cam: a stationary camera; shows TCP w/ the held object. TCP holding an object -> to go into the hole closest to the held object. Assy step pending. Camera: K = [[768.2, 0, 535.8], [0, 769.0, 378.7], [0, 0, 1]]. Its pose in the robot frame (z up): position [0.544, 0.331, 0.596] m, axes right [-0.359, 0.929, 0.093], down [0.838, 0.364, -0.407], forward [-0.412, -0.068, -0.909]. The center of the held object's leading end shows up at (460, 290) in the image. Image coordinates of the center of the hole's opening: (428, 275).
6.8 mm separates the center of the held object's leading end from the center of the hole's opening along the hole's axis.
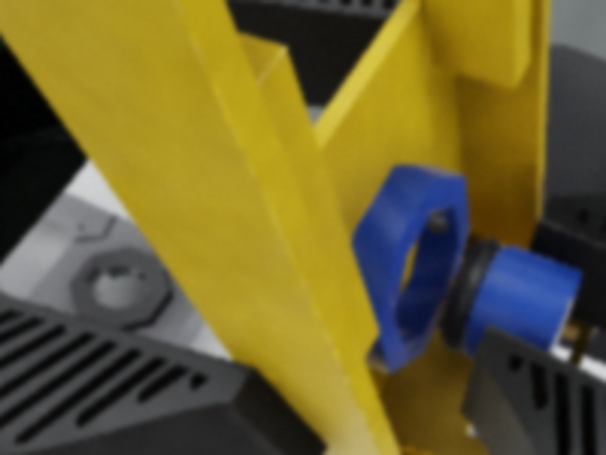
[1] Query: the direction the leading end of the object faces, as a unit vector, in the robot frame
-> [0.01, -1.00, 0.01]

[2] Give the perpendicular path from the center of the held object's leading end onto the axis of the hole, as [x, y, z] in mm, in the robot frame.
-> [-0.7, 0.0, 0.3]

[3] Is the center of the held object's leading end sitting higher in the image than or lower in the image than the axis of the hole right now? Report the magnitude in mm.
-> Lower, 0.7 mm

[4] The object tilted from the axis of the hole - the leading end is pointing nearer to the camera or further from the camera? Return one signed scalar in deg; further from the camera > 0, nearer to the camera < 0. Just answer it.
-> -5

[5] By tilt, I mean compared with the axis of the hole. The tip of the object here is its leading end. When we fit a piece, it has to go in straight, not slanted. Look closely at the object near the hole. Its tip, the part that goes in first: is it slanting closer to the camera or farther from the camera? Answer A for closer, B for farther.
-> A

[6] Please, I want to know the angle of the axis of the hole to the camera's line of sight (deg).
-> 72°

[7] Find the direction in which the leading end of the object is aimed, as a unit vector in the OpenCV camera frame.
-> [-0.93, -0.36, 0.05]

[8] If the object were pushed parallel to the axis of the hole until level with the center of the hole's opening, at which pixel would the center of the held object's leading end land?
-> (427, 279)

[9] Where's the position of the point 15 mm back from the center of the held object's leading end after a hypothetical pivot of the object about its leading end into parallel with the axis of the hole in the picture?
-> (537, 316)
